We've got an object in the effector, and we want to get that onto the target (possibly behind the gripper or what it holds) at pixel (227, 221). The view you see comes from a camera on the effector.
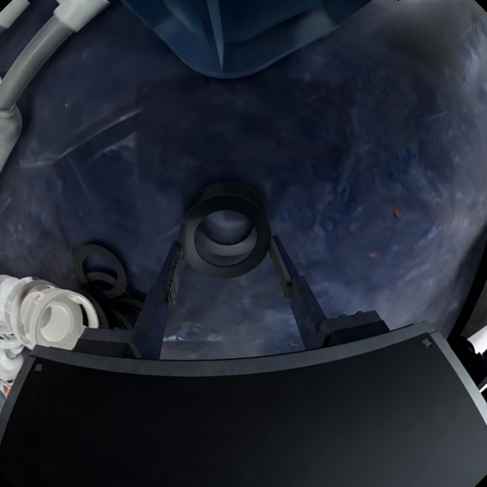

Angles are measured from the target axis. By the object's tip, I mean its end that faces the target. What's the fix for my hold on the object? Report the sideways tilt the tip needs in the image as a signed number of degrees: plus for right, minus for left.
5°
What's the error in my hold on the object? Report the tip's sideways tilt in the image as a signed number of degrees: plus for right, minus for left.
-5°
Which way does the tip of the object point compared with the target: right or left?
Left
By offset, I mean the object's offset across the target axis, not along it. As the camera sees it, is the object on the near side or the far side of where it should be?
the far side
